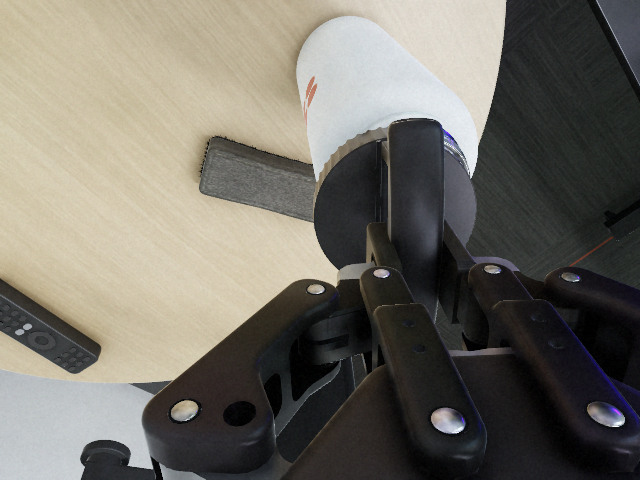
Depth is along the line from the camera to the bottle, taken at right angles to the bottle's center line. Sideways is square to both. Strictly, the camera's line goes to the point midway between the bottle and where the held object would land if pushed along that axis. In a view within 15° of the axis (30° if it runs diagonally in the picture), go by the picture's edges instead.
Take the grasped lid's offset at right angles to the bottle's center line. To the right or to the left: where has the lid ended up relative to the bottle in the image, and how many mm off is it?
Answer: To the left, 12.3 mm
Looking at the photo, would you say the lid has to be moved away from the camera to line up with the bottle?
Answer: Yes
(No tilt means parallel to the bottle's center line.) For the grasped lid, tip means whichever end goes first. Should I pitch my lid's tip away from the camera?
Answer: No.
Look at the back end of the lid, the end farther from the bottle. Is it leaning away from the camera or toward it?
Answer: Toward it
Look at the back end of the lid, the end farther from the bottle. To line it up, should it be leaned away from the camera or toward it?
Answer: Away
